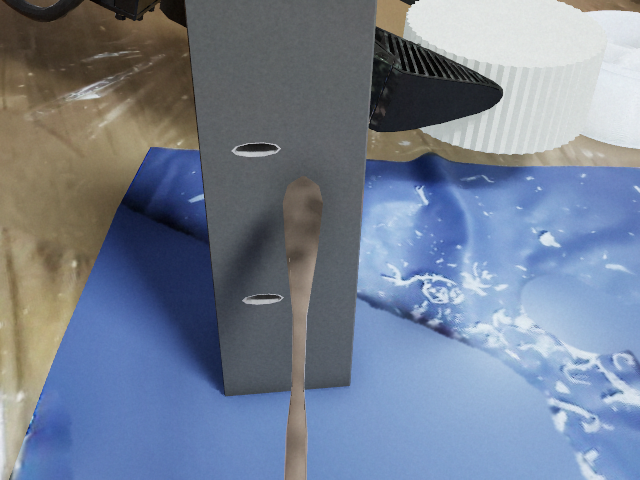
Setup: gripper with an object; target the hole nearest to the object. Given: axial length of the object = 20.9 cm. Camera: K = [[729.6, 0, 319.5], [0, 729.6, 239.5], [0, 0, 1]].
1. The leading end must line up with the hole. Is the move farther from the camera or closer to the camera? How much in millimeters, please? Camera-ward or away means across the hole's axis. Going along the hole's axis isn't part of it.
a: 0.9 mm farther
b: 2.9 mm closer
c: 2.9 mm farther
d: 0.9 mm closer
b

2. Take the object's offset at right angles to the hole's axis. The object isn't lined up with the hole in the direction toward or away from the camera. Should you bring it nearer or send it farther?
Nearer

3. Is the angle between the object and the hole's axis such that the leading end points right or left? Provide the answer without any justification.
Right

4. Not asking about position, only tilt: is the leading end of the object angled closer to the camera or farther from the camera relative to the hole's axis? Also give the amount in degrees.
Closer, 7 deg
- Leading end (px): [303, 177]
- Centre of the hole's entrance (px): [256, 149]
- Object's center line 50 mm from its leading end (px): [299, 346]
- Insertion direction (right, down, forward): [-0.12, -0.64, 0.76]
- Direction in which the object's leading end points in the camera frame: [0.00, -0.74, 0.68]
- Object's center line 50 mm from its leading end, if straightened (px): [330, 324]
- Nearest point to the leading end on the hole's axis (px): [258, 173]
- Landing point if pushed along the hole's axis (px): [299, 153]
